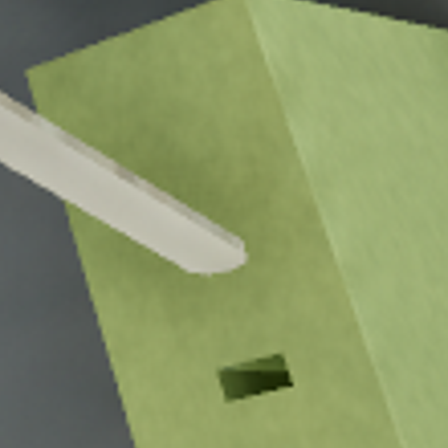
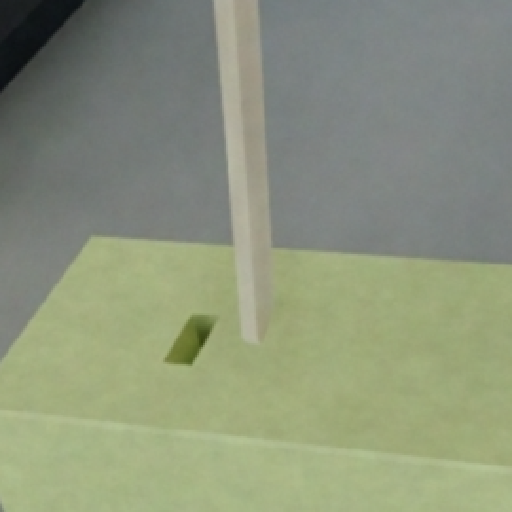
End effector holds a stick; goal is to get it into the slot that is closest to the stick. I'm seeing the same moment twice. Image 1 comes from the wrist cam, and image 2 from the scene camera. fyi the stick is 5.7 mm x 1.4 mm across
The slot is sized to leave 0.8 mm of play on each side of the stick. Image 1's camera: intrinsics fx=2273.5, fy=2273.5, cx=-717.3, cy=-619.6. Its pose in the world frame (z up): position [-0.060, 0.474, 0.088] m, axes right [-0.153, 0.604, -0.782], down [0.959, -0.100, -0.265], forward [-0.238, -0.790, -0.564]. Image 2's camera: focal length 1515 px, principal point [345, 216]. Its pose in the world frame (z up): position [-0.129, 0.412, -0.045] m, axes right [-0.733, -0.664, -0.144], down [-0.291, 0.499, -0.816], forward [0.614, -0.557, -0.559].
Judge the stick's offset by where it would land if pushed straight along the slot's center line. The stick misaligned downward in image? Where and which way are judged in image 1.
No
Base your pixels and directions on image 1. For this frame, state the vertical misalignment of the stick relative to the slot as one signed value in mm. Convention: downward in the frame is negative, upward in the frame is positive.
+10.1 mm
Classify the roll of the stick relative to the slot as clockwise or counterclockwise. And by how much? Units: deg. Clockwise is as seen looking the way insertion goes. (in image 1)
Counterclockwise, 4°
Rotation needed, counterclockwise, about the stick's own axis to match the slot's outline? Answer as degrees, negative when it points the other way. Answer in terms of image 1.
-4
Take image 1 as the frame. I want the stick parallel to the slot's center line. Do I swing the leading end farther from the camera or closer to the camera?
Closer
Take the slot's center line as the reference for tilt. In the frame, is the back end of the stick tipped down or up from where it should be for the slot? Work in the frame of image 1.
up
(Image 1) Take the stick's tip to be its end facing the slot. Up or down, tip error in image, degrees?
Down 13°
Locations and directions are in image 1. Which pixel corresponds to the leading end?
[227, 263]
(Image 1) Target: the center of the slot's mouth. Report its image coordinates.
[254, 377]
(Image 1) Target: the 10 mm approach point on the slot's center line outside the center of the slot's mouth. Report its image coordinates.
[196, 375]
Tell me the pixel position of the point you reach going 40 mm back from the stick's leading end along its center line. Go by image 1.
[10, 133]
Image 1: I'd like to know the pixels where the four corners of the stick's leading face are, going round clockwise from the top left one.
[202, 263], [248, 248], [253, 262], [206, 277]
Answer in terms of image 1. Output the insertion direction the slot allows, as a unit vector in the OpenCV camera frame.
[0.78, 0.26, 0.56]
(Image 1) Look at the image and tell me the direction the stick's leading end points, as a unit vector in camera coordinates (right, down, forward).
[0.69, 0.49, 0.53]
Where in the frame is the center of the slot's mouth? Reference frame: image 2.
[191, 338]
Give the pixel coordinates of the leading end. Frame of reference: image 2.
[259, 331]
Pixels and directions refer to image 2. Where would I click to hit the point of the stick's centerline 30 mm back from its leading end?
[241, 69]
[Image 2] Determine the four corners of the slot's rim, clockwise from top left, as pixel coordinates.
[192, 313], [220, 315], [191, 365], [162, 362]
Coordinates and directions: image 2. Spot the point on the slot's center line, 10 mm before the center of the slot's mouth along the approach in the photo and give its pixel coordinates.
[169, 253]
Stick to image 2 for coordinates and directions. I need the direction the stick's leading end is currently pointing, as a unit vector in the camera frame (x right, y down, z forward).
[0.00, 0.70, 0.72]
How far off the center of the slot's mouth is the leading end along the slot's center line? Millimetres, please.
5.2 mm
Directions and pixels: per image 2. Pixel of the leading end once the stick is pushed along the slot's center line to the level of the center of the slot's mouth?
[269, 376]
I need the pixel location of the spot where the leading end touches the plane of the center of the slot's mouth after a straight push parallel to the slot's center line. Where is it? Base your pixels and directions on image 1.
[257, 265]
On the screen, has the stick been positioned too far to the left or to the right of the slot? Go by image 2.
It has been positioned too far to the right.
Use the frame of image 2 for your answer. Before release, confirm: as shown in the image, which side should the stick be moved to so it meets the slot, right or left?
Left
